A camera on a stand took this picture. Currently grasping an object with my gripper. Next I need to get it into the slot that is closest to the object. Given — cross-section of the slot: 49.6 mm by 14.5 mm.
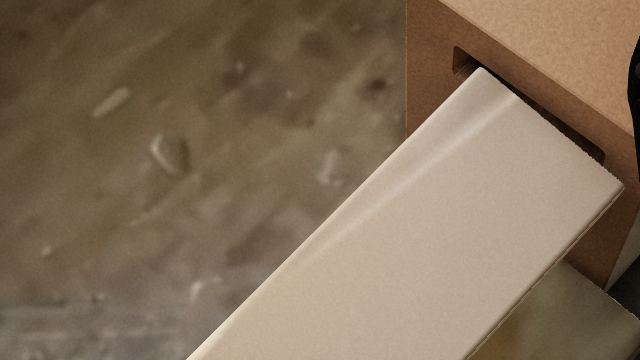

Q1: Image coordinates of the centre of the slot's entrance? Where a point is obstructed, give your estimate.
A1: (525, 111)
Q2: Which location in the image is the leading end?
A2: (547, 133)
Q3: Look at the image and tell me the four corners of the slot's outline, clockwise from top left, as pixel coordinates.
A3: (453, 43), (607, 153), (597, 180), (451, 73)
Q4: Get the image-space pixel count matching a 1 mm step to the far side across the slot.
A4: 1.8
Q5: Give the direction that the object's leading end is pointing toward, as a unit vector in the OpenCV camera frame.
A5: [0.69, -0.68, 0.23]
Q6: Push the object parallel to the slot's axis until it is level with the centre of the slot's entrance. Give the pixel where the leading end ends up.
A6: (554, 125)
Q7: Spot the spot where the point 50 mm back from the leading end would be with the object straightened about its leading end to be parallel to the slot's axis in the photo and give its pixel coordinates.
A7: (416, 266)
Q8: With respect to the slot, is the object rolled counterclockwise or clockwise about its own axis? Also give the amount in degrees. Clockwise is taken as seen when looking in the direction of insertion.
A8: clockwise, 8 degrees
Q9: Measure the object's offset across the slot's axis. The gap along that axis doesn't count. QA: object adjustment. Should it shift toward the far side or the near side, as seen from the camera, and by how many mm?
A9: Far side, 5.6 mm
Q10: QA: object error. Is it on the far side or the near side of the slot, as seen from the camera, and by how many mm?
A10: Near side, 5.6 mm
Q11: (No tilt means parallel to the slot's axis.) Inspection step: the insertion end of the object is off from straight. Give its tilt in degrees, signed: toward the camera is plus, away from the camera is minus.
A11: 4°
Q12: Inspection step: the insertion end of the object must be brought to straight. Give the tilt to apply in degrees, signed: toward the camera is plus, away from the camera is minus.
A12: -4°
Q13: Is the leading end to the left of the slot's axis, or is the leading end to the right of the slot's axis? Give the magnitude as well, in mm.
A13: right, 8.0 mm
